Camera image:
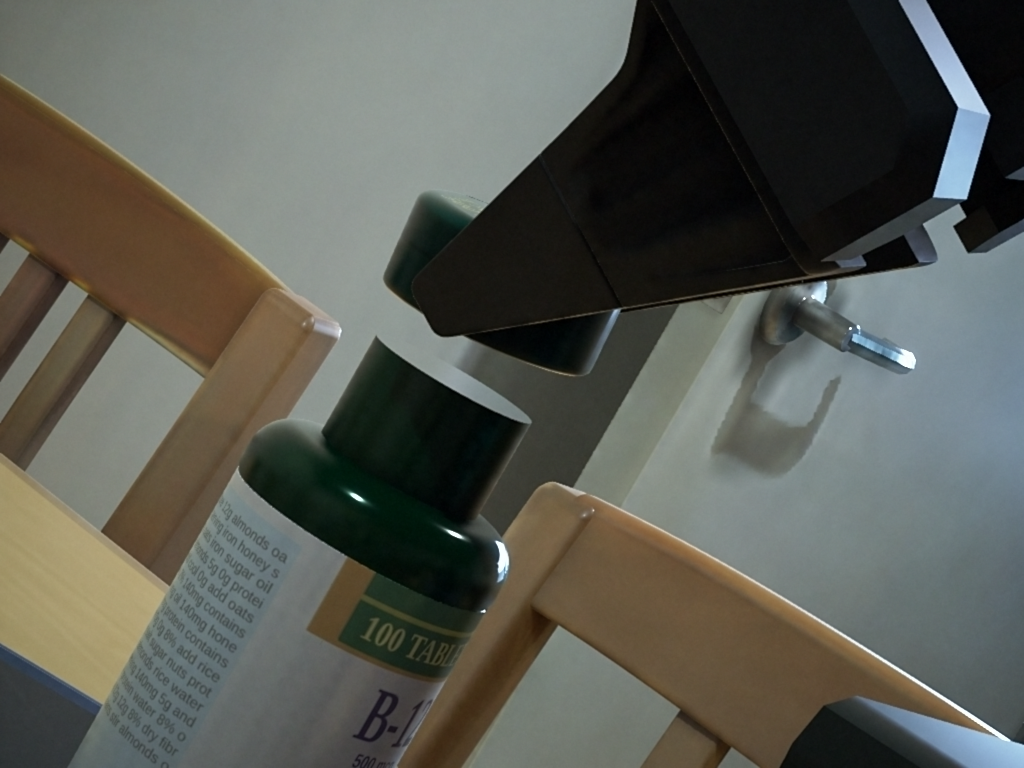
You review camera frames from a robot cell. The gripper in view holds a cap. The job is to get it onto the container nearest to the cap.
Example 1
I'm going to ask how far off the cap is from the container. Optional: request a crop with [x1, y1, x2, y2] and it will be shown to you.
[300, 100, 660, 460]
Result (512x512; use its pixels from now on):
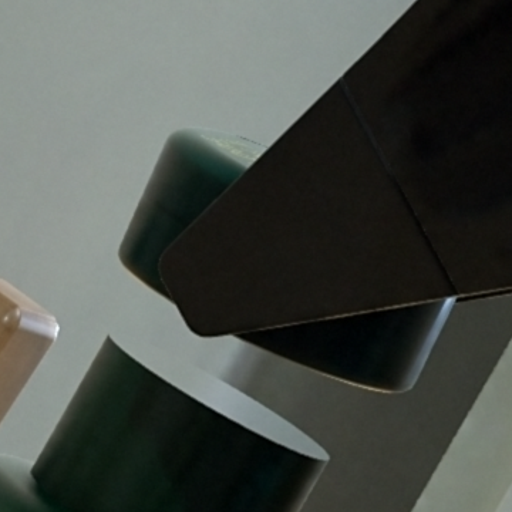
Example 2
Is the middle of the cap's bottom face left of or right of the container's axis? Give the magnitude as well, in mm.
0.3 mm right
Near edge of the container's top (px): (211,408)
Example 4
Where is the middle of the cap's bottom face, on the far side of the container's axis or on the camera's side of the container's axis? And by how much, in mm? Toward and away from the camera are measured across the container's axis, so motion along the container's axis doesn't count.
0.4 mm to the camera's side
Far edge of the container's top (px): (226,383)
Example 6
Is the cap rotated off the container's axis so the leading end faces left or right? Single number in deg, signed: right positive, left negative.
+5
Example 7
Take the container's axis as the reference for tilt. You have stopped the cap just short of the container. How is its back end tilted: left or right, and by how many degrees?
Left, 5°
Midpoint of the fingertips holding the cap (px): (230,304)
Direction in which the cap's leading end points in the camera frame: [-0.42, 0.89, 0.17]
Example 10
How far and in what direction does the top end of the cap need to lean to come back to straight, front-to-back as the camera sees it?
3° away from the camera
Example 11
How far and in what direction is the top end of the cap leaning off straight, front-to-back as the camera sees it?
3° toward the camera
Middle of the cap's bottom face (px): (263,323)
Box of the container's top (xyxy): [108, 331, 330, 459]
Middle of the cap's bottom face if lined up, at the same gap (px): (261,321)
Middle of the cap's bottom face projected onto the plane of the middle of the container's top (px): (221,396)
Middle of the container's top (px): (219,395)
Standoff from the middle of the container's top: 10.4 mm
